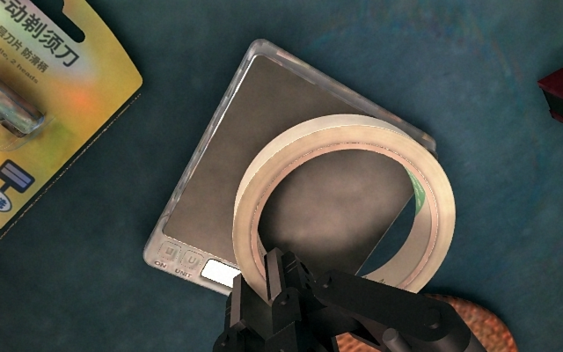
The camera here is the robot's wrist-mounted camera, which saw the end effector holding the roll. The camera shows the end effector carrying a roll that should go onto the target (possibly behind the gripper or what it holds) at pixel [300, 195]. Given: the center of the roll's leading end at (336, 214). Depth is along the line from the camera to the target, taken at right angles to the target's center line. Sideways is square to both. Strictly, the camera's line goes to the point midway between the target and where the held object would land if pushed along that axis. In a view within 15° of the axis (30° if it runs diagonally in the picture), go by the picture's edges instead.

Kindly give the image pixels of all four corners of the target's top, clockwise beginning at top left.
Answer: (256, 48), (443, 155), (334, 307), (157, 234)
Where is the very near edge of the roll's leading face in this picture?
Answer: (299, 121)
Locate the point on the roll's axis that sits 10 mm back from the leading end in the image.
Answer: (341, 223)
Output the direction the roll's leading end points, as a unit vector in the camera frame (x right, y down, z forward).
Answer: [-0.07, -0.36, 0.93]
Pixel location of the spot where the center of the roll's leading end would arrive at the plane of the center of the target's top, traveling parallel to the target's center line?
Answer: (334, 209)
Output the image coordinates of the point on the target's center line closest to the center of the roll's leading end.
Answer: (302, 199)
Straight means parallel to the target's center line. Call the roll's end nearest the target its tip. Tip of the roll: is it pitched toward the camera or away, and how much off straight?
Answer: Away, 2°
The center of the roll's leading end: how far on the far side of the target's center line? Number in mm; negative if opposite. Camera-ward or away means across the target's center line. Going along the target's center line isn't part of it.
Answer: +14.4
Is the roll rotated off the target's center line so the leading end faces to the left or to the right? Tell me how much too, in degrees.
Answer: 1 deg right
